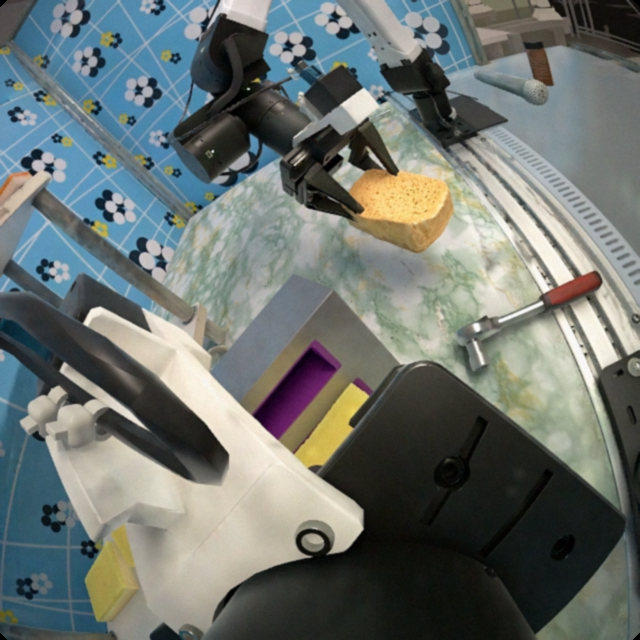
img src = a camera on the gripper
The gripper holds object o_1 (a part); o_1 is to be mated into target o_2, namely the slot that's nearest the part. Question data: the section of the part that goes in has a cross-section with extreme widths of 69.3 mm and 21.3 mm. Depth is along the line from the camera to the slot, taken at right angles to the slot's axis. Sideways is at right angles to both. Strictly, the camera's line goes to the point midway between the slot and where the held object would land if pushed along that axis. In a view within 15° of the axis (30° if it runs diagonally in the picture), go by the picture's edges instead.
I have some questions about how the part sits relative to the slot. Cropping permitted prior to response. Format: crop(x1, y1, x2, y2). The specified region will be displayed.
crop(210, 370, 380, 540)
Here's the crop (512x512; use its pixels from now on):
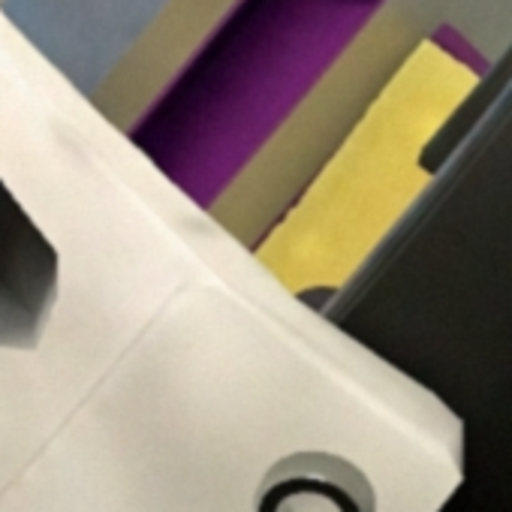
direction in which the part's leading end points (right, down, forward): [-0.44, -0.26, 0.86]
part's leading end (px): x=349, y=193
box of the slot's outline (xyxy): [202, 37, 493, 334]

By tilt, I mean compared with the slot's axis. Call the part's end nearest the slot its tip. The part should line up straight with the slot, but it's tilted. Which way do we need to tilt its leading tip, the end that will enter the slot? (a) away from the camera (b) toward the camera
b

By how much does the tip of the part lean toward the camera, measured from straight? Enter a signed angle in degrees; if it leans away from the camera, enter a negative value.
-2°
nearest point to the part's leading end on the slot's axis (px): x=353, y=199
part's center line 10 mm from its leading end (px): x=372, y=222

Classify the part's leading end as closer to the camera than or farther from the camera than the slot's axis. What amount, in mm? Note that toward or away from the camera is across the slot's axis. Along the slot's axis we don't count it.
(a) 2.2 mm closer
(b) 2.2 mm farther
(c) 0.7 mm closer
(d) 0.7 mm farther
a
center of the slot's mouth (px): x=352, y=197
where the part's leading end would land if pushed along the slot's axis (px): x=347, y=191

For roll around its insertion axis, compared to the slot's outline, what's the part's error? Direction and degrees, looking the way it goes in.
Counterclockwise 3°
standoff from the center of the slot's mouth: 0.7 mm
